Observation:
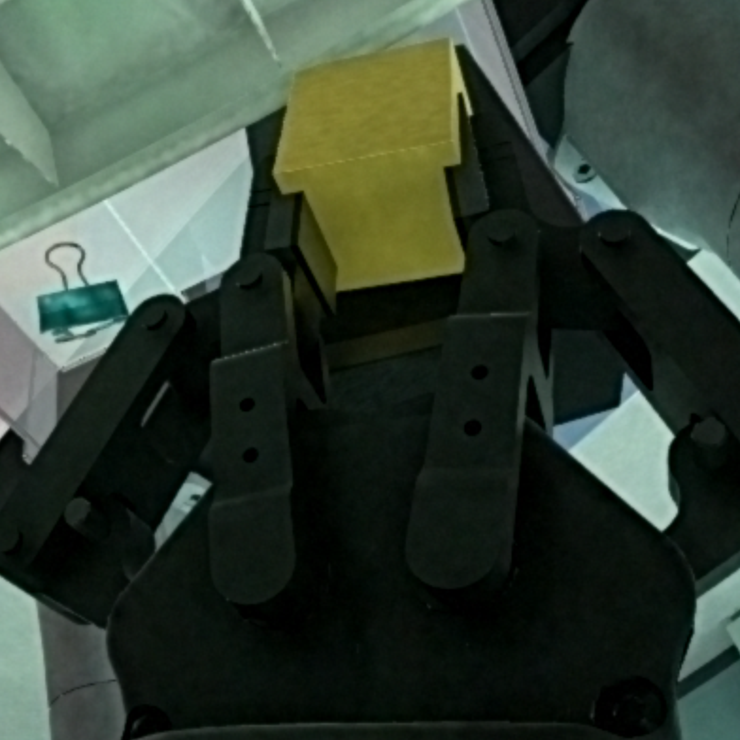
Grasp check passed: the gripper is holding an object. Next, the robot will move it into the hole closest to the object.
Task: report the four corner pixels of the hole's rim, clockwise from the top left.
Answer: [296, 239], [442, 208], [489, 307], [322, 345]
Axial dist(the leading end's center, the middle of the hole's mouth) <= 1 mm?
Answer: no
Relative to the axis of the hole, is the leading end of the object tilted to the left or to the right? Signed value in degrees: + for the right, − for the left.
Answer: 11
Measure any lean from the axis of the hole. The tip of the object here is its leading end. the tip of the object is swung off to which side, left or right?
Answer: right
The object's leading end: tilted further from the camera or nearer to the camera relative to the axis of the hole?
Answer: further
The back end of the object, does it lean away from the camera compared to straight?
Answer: No
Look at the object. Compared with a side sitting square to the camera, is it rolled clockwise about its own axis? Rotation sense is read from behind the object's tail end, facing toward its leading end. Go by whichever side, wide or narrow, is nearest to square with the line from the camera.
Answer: yes
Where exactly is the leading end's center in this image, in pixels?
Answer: [410, 222]
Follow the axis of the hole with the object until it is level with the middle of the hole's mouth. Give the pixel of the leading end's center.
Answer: [414, 258]
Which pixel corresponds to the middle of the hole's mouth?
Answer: [387, 271]
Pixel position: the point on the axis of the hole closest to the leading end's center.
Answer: [382, 235]
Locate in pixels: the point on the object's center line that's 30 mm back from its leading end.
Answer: [373, 120]
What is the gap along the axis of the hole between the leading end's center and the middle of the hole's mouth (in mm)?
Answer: 11 mm
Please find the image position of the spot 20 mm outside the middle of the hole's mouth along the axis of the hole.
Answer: [379, 203]
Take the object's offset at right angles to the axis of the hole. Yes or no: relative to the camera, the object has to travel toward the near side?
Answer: Yes
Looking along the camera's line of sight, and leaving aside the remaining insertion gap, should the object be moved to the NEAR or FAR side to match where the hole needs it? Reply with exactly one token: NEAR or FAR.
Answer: NEAR
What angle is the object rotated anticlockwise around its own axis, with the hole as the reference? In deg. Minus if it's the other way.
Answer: -17
